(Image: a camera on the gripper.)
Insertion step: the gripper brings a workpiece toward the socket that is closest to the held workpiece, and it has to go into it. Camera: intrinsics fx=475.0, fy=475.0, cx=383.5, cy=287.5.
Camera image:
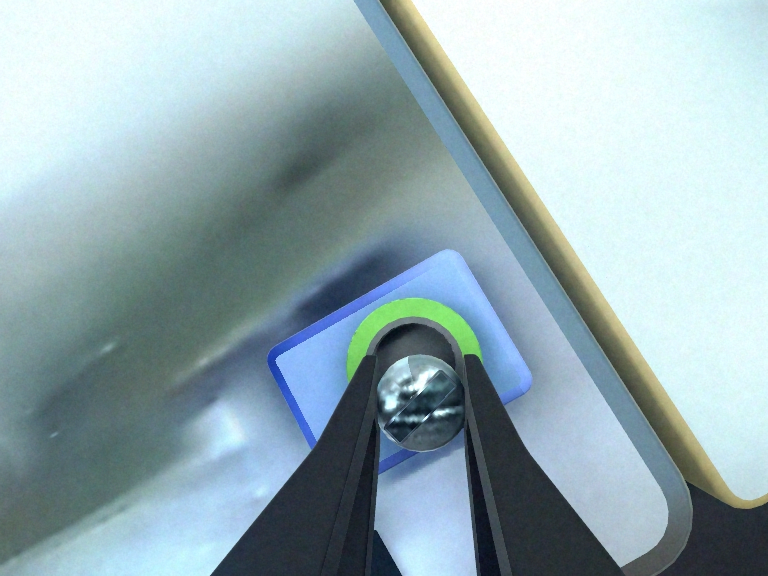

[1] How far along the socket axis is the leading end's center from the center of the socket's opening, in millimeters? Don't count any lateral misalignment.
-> Unclear when looking along the axis: about 0 to 14 mm. A look from the side would settle it.

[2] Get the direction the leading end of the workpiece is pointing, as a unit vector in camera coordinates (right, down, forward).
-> [0.09, 0.04, 1.00]

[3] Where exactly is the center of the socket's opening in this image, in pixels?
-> (413, 366)

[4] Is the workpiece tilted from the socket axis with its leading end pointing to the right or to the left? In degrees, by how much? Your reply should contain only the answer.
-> 0 degrees

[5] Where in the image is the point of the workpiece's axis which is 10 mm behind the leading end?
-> (420, 405)

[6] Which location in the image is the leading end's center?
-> (420, 397)

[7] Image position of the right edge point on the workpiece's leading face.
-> (464, 398)

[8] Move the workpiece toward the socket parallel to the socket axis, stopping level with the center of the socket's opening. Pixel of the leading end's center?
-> (421, 395)

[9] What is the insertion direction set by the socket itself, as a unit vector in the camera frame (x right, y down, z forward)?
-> [0.09, 0.09, 0.99]

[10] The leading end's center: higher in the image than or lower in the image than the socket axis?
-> lower

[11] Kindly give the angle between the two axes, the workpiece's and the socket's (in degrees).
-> 3 degrees
